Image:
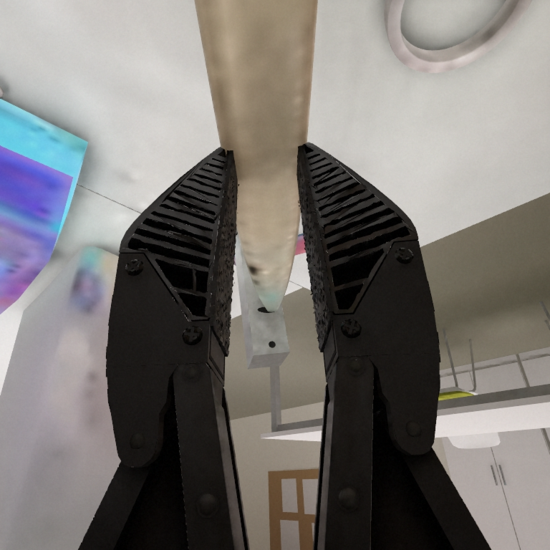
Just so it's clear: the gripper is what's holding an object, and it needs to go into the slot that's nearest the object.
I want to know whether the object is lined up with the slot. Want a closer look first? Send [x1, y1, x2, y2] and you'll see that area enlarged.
[230, 250, 330, 350]
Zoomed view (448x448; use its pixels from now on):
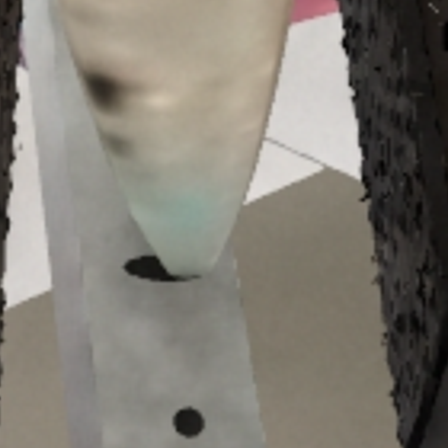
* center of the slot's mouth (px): [166, 267]
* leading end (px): [190, 272]
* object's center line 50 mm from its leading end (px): [183, 113]
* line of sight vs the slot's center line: 25°
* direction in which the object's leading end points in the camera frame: [0.01, 0.48, 0.88]
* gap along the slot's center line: 2 mm
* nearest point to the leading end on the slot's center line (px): [168, 261]
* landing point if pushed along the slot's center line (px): [187, 279]

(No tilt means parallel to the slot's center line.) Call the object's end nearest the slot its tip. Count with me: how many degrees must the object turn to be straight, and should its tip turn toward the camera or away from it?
4 degrees, toward the camera.

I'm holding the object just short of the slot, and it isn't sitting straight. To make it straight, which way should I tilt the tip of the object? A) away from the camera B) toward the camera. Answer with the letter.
B

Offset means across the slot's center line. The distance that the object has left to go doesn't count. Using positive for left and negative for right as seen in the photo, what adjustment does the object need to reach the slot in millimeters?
+4 mm
